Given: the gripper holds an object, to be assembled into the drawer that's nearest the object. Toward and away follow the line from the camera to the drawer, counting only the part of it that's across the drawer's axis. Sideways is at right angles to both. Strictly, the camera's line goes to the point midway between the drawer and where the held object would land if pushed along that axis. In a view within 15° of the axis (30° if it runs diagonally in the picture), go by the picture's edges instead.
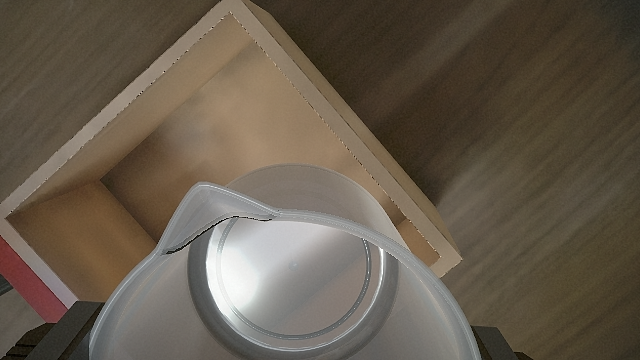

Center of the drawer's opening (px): (219, 237)
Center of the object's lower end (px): (293, 265)
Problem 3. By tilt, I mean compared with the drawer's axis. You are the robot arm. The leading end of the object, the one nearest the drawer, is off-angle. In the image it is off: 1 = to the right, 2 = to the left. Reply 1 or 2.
2
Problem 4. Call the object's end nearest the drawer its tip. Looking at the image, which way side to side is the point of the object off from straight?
Left
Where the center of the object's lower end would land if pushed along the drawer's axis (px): (295, 259)
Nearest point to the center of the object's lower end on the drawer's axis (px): (215, 242)
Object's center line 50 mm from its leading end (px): (289, 321)
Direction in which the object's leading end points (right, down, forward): [-0.02, -0.16, 0.99]
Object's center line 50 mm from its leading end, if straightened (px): (274, 318)
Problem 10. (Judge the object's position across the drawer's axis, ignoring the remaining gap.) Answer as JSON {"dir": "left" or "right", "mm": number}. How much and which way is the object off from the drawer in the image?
{"dir": "right", "mm": 25.1}
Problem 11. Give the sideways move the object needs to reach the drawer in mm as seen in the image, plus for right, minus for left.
-25.1 mm
